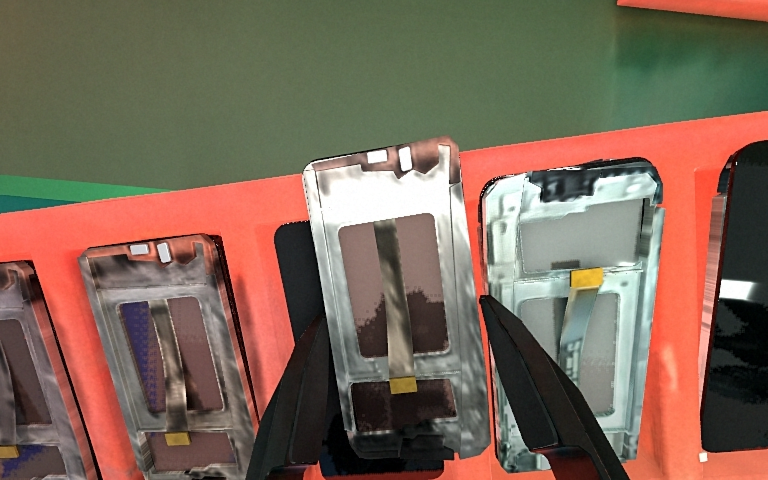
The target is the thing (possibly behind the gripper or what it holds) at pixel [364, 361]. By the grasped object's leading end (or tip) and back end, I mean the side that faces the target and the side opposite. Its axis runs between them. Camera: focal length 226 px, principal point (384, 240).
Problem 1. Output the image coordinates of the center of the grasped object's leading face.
(400, 312)
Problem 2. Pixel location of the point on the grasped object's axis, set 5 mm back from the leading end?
(400, 316)
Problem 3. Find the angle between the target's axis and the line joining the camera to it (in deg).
38 deg
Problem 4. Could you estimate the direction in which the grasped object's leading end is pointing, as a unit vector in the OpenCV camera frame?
[0.05, -0.13, 0.99]
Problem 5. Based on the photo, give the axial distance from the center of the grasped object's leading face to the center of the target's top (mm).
3 mm
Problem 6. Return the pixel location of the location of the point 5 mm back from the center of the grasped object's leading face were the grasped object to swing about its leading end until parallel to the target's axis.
(400, 317)
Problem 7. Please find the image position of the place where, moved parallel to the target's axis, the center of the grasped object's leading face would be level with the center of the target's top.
(400, 309)
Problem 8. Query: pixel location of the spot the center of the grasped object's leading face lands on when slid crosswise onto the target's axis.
(363, 366)
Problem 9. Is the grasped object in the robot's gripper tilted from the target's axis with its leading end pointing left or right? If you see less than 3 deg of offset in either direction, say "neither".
neither
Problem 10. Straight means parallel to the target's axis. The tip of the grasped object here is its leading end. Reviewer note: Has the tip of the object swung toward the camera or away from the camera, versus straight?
The tip has swung 2° away from the camera.
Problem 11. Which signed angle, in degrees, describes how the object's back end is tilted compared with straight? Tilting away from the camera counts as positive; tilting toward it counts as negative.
-2°
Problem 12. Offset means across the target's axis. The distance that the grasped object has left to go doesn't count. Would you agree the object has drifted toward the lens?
Yes
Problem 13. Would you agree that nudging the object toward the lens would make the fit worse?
Yes
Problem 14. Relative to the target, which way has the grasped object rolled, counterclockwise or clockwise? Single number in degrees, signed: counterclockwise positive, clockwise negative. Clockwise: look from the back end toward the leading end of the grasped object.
+1
